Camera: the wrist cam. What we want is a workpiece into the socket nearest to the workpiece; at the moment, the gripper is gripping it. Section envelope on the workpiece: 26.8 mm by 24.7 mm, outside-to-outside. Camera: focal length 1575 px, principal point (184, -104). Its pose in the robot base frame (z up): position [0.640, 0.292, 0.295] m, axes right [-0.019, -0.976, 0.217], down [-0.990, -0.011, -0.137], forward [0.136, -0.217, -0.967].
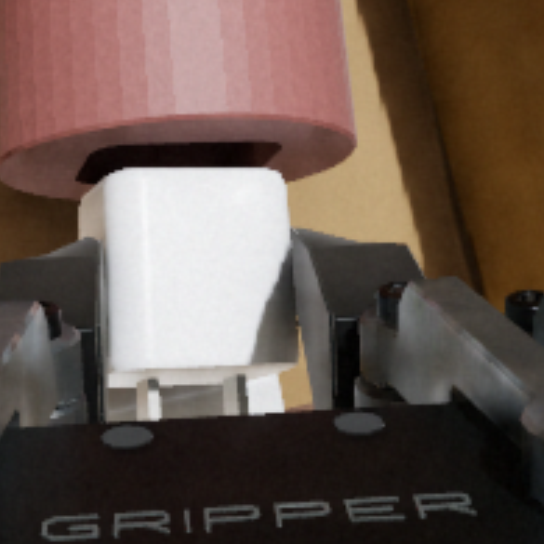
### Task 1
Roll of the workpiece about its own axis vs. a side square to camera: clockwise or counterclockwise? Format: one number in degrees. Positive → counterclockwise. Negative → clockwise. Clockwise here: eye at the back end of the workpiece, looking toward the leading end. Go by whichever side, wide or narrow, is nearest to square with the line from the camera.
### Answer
-17
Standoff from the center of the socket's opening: 4 mm
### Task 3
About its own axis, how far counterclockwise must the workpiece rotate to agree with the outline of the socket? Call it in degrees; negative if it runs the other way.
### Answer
5
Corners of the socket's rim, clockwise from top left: (95, 145), (291, 140), (248, 180), (70, 185)
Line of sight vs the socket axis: 77°
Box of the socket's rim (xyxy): [70, 140, 291, 185]
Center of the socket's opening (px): (176, 163)
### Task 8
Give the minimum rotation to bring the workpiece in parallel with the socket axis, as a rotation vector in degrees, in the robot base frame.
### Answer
[0, 1, 1]
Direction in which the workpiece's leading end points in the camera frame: [-0.06, -0.93, 0.37]
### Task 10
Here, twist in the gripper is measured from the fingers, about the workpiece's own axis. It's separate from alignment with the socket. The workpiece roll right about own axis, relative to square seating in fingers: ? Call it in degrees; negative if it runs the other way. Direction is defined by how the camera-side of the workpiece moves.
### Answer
15
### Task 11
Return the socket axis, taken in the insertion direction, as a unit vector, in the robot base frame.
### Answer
[0.97, 0.00, -0.25]
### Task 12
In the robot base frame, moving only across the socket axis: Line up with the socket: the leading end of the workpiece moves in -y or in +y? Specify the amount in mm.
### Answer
1 mm -y
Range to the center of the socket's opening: 23.9 cm
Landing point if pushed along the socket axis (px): (177, 156)
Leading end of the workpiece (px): (179, 181)
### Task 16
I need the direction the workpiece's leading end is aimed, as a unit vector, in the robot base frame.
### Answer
[0.97, -0.01, -0.24]
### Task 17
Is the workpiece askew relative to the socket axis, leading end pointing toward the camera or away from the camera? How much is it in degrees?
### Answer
1° toward
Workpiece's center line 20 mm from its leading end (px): (187, 322)
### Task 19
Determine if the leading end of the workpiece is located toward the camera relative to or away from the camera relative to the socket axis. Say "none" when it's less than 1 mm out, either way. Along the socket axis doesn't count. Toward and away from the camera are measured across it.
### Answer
Toward
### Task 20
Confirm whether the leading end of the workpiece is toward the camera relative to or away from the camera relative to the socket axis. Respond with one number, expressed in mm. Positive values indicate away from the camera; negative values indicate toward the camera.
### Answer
-5
